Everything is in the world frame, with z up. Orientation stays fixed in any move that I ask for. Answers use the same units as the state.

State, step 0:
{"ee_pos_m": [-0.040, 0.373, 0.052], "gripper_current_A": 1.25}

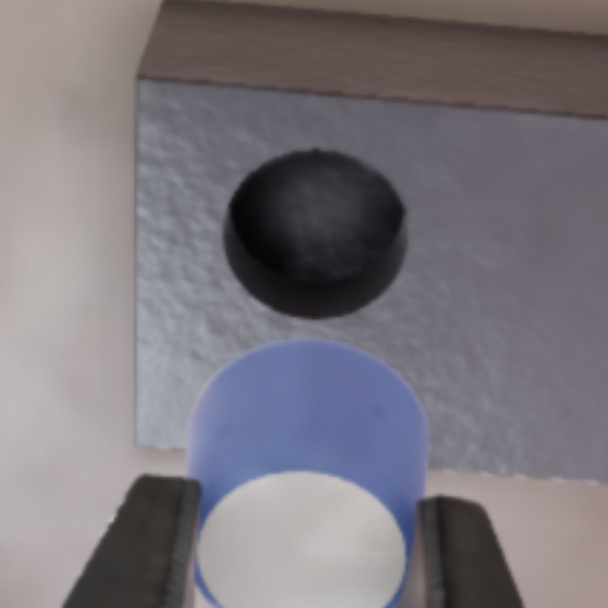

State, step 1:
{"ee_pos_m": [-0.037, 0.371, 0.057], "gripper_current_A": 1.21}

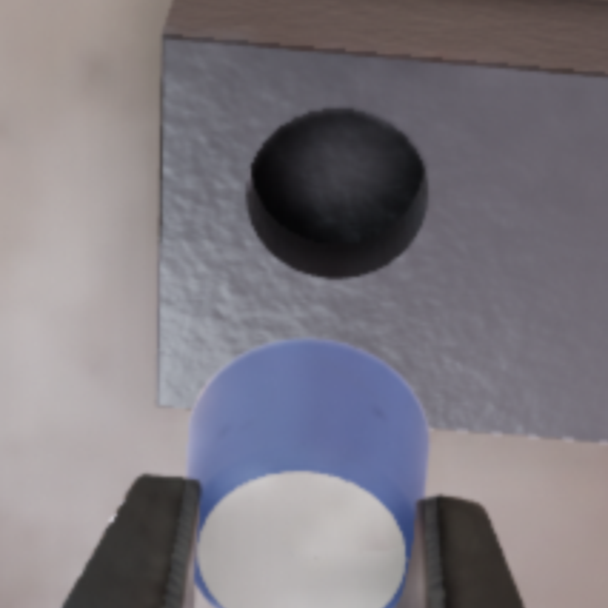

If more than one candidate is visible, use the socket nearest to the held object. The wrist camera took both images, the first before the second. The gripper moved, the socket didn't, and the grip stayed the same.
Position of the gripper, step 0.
[-0.040, 0.373, 0.052]
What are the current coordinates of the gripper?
[-0.037, 0.371, 0.057]
